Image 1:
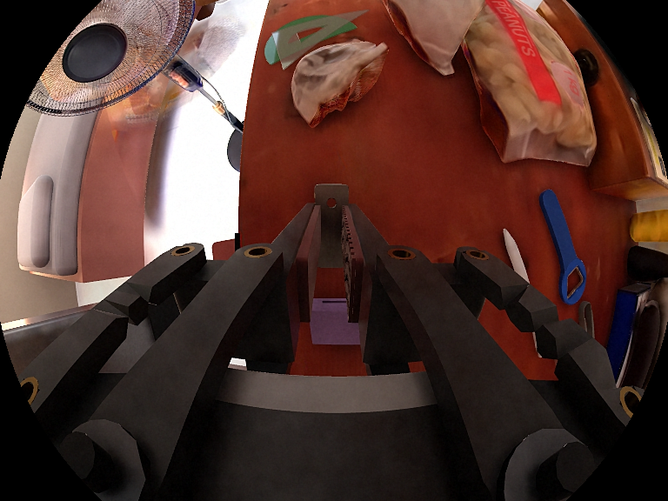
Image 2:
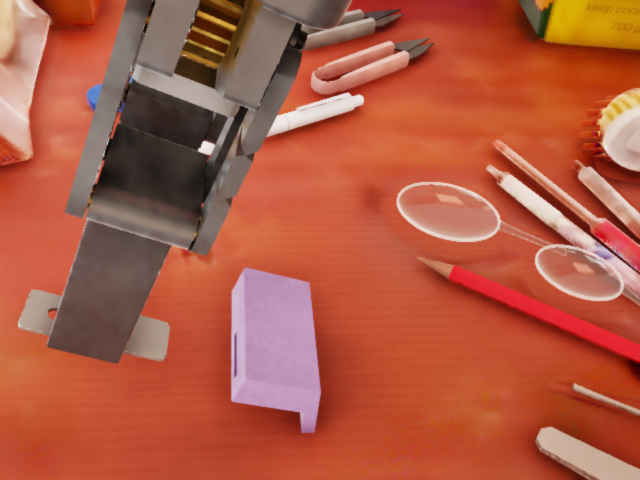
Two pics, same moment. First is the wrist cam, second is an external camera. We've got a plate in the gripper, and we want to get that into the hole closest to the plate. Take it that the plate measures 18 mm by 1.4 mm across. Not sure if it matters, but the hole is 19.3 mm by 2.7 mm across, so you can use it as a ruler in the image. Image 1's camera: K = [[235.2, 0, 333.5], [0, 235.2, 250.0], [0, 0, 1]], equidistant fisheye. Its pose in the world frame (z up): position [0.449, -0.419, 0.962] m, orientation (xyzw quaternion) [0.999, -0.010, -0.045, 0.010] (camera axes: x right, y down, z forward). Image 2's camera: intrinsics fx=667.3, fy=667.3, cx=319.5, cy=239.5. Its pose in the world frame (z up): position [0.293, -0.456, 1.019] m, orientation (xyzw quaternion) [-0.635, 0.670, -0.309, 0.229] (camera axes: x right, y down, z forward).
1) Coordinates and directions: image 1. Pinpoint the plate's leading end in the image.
(331, 267)

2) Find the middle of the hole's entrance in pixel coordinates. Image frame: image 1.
(336, 301)

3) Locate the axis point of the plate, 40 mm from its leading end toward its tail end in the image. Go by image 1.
(331, 199)

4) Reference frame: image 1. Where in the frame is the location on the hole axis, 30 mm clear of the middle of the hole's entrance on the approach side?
(334, 259)

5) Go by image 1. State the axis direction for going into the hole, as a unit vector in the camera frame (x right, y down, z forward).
[0.05, 0.93, 0.35]

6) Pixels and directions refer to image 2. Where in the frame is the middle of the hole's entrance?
(235, 354)

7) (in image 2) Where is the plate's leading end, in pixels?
(167, 342)

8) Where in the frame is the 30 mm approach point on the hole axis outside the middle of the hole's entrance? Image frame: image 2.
(154, 339)

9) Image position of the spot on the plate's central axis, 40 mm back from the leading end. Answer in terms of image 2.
(49, 313)

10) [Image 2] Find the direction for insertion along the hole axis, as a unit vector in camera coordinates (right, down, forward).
[0.91, 0.23, 0.35]

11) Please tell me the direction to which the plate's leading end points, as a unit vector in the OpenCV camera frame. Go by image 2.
[0.91, 0.28, 0.32]

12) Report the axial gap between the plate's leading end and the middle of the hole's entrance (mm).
25.7 mm

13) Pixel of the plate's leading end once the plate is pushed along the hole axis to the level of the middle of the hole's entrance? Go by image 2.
(237, 355)

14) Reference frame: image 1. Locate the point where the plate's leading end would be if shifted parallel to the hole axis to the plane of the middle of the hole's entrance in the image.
(333, 304)

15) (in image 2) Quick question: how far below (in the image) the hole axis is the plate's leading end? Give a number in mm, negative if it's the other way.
0.1

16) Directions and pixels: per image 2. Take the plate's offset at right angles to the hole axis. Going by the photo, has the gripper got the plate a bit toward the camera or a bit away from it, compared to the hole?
A bit toward the camera, 3.3 mm.

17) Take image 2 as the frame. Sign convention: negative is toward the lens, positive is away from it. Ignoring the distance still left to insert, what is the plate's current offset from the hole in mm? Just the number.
-3.3

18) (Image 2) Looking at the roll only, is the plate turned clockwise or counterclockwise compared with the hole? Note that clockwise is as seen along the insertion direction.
counterclockwise

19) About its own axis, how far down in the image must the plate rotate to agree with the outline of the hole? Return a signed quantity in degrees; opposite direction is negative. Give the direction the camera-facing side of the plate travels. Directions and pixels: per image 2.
6

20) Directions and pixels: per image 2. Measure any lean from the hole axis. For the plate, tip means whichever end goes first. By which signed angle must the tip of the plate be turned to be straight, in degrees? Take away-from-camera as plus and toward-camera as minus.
+2°

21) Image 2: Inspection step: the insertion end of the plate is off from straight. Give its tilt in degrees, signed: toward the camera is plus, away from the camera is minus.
2°

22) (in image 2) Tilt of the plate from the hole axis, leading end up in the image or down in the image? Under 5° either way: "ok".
ok

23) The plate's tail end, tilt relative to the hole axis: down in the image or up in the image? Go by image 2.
up

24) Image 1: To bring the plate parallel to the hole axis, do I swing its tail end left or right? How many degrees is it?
left, 3°

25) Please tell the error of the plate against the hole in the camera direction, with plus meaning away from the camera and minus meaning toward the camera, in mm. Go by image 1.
-2.4 mm

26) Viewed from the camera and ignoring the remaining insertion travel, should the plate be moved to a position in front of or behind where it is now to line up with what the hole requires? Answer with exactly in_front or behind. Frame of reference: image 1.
behind

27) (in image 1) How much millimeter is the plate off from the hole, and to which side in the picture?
2.3 mm to the left

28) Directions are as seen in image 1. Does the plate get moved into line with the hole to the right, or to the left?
right
